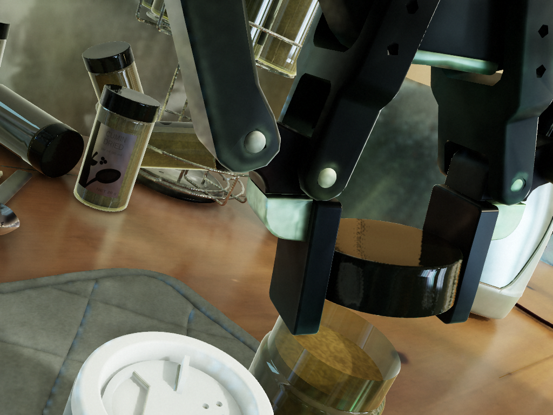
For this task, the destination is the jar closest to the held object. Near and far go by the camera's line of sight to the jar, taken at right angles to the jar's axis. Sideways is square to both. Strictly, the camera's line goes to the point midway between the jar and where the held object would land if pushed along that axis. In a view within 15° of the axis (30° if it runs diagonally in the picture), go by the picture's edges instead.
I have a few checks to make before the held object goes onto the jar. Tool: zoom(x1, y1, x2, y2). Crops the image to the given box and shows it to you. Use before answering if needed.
zoom(230, 105, 540, 415)
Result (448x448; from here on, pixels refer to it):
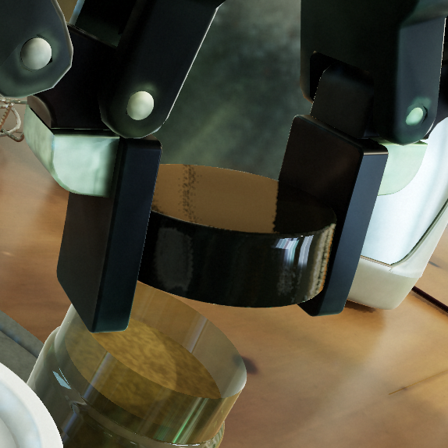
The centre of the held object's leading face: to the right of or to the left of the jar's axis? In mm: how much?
2.1 mm right
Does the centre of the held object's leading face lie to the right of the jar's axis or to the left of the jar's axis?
right
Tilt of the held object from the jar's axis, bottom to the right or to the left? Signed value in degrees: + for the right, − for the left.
+17
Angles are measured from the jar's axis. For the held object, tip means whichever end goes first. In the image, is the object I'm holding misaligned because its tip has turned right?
Yes
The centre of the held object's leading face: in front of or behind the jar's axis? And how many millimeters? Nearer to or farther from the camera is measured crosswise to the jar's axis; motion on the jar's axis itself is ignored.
2.5 mm in front
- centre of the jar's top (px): [143, 365]
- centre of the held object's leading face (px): [211, 258]
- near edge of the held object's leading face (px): [191, 300]
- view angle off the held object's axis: 69°
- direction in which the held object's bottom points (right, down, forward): [-0.10, 0.97, 0.24]
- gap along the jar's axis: 30.0 mm
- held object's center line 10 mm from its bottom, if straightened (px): [232, 215]
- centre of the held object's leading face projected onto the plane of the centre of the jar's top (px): [149, 375]
